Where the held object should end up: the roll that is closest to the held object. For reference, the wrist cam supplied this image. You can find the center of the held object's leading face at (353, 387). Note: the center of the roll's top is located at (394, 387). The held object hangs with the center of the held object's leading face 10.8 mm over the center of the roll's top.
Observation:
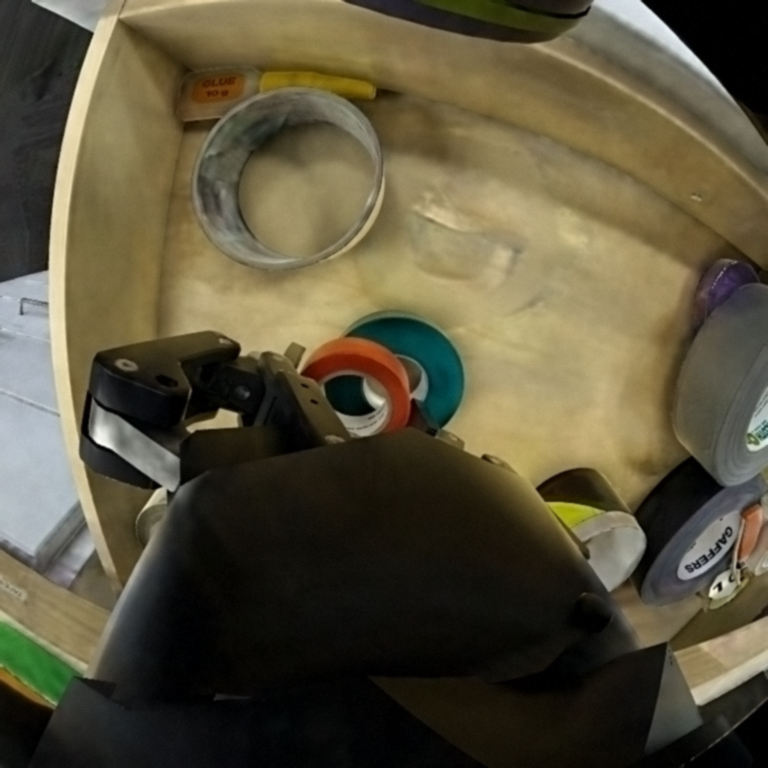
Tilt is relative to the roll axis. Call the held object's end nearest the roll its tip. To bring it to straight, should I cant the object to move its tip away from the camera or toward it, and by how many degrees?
Tip away from the camera, 5°
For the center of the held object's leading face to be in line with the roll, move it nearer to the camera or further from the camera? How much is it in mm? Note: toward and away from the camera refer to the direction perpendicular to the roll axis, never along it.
Further, 2.8 mm
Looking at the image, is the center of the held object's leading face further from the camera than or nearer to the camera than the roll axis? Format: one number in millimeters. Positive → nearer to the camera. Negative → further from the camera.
2.8
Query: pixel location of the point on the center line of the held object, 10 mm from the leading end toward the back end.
(352, 397)
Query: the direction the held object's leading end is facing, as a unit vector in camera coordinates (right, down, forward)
[0.01, -0.46, 0.89]
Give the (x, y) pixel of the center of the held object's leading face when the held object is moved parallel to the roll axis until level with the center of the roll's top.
(355, 379)
